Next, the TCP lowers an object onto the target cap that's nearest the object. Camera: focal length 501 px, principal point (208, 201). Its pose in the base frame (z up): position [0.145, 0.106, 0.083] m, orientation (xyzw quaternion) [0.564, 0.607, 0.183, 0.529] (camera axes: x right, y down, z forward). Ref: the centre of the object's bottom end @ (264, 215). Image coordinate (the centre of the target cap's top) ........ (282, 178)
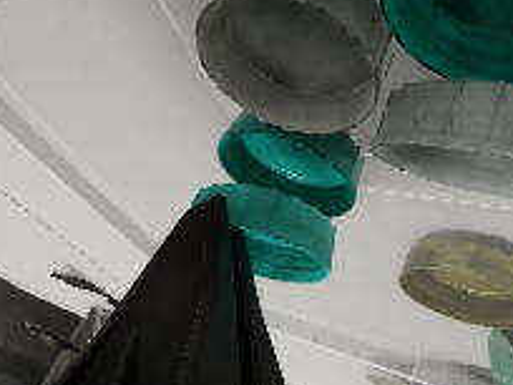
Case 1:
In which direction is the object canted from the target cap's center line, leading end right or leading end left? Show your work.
Leading end at (264, 215)
10 mm back along its center line: (255, 249)
If it were straight, that would be at (249, 246)
The difference has a component of 6.0 px right
At about 3.79 px/mm, that's 6.0 / 3.79 = 1.6 mm
Its rear end leans asin(1.6 / 10) = 9° that way, so its leading end points left
=> left
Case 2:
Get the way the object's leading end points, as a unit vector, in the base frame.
[-0.08, -0.14, -0.99]
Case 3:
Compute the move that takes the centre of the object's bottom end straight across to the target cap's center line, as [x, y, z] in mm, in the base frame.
[-0.2, 0.2, 0.0]
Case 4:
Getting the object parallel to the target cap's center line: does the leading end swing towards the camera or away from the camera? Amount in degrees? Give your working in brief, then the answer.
If it were straight, the object would be seen about 67° from end-on
It's seen about 69° from end-on
Its rear end leans 69 - 67 = 2° away from the camera, so its leading end points towards the camera
=> away, 2°
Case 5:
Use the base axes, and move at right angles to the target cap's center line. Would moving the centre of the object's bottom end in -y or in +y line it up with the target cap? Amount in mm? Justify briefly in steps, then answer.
Move right ≈ 0.1 mm, along [0.29, 0.96, 0.00]
Move away from the camera ≈ -0.2 mm, along [0.96, -0.29, 0.00]
y: 0.1 × 0.96 + -0.2 × -0.29 = 0.2 mm
=> +y, 0.2 mm
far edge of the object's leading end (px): (254, 236)
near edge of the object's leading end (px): (278, 188)
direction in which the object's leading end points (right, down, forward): [0.29, -0.89, 0.35]
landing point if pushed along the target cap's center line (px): (282, 178)
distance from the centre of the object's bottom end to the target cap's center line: 0.2 mm
